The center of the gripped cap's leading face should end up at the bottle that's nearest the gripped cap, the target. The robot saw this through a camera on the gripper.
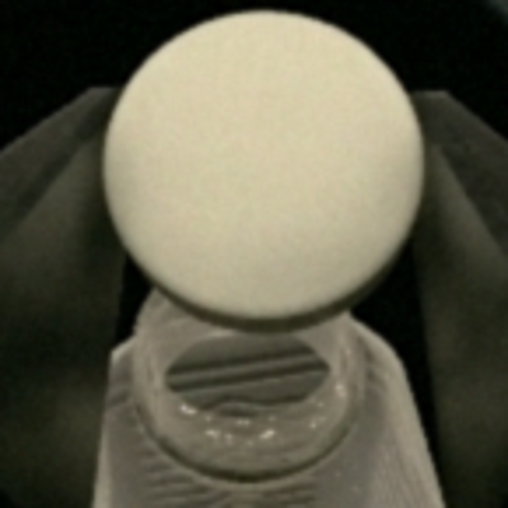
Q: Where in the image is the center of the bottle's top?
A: (244, 329)
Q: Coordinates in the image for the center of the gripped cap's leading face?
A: (265, 184)
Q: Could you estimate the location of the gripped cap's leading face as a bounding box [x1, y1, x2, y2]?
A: [116, 44, 416, 334]
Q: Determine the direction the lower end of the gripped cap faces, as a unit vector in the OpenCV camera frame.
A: [0.01, 0.39, 0.92]
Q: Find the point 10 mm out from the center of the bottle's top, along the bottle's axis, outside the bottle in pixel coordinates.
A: (242, 296)
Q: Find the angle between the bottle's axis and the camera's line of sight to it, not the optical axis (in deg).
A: 31 degrees
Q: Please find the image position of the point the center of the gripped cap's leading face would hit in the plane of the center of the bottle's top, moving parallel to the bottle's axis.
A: (269, 338)
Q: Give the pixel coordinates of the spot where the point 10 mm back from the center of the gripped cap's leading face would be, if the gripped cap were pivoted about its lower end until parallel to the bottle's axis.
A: (264, 134)
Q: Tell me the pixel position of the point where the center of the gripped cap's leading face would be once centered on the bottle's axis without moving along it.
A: (235, 174)
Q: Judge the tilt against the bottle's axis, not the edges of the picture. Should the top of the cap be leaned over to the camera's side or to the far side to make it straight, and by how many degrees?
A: To the far side, 23 degrees.
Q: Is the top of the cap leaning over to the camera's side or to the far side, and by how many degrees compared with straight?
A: To the camera's side, 23 degrees.
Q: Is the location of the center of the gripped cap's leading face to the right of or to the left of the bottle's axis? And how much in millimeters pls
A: Right, 3.9 mm
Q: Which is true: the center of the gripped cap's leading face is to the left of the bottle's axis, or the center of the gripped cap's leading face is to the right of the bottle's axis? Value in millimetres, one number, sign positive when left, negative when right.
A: -3.9
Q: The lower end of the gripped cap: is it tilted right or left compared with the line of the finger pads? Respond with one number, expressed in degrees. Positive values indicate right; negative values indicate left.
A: -1
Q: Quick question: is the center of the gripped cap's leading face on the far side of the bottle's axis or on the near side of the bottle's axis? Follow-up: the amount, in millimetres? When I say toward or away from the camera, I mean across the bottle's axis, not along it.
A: Near side, 1.9 mm
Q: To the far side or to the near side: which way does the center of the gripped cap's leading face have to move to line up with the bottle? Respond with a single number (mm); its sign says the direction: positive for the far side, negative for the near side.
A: +1.9
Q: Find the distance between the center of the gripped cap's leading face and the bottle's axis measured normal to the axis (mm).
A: 4.4 mm
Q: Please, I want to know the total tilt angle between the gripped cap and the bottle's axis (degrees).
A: 24 degrees
